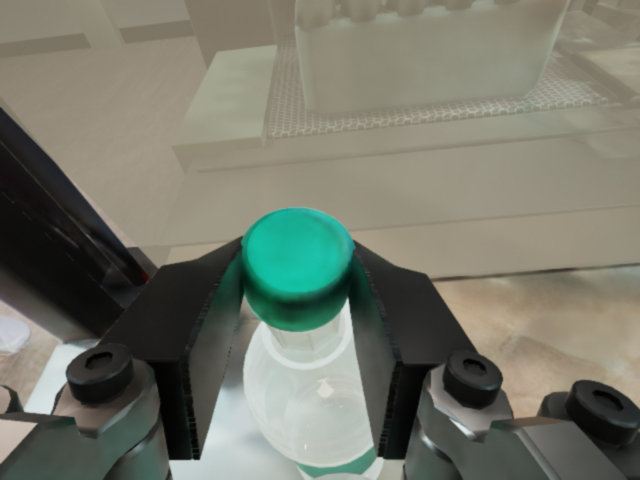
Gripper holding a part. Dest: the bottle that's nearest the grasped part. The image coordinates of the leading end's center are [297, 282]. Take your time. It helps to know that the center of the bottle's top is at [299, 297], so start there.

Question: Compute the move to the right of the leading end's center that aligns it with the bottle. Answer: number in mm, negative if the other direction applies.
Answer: 0
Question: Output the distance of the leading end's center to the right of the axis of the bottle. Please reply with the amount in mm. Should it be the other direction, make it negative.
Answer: 0
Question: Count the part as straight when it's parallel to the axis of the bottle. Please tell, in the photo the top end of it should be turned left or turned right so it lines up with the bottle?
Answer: left
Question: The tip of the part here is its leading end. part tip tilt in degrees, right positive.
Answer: -8
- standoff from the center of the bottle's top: 8 mm
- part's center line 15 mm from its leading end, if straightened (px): [288, 249]
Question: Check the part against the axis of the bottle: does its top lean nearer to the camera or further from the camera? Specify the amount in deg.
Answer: nearer, 7°
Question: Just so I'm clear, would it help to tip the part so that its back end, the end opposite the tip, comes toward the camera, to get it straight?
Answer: No
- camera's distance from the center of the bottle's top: 10.8 cm
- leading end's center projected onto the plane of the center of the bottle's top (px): [300, 297]
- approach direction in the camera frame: [0.10, 0.67, 0.74]
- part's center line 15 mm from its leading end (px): [298, 253]
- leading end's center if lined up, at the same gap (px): [295, 283]
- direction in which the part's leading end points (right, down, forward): [-0.07, 0.60, 0.79]
